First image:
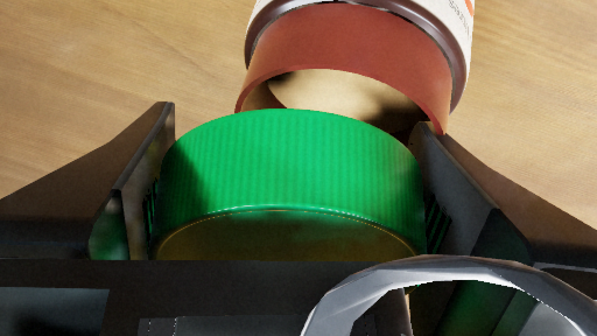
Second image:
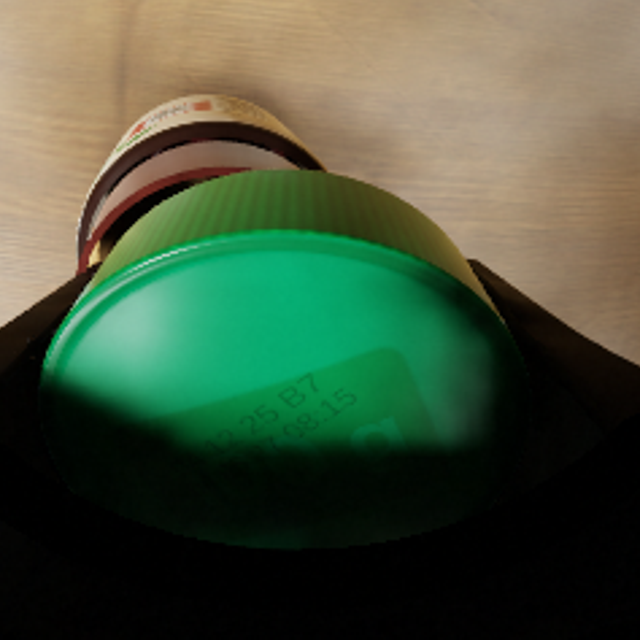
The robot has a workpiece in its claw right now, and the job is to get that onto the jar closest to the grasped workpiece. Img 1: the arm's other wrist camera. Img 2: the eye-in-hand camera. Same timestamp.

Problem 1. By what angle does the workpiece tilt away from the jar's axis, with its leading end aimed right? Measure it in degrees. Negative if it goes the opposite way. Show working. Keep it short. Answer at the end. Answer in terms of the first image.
Leading end at [291, 187]
20 mm back along its center line: [288, 257]
If it were straight, that would be at [273, 255]
The difference has a component of 15.3 px right
At about 4.07 px/mm, that's 15.3 / 4.07 = 3.8 mm
Its back end leans asin(3.8 / 20) = 11° that way, so its leading end points left
So: -11

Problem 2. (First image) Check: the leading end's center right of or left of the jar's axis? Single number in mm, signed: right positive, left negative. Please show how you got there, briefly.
Leading end at [291, 187], jar at [336, 138]
Gap along the axis ≈ 18.7 mm
Pushed straight on, it lands at [305, 131]
Its miss has a component of 31.8 px left
Scale that way ≈ 3.6 px/mm
Offset = 31.8 / 3.6 = 8.8 mm
So: -8.8
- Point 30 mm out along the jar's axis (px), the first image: [315, 232]
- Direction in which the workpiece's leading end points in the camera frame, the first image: [0.03, -0.84, 0.54]
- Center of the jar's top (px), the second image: [224, 313]
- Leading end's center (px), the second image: [286, 362]
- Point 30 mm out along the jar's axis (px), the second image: [240, 409]
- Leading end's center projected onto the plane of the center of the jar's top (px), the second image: [269, 309]

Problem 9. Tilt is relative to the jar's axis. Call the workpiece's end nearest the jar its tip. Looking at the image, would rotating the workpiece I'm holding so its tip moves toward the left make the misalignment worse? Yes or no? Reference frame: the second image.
No

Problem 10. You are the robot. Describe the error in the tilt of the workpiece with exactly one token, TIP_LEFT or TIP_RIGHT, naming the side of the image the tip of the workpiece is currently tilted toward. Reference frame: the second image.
TIP_RIGHT
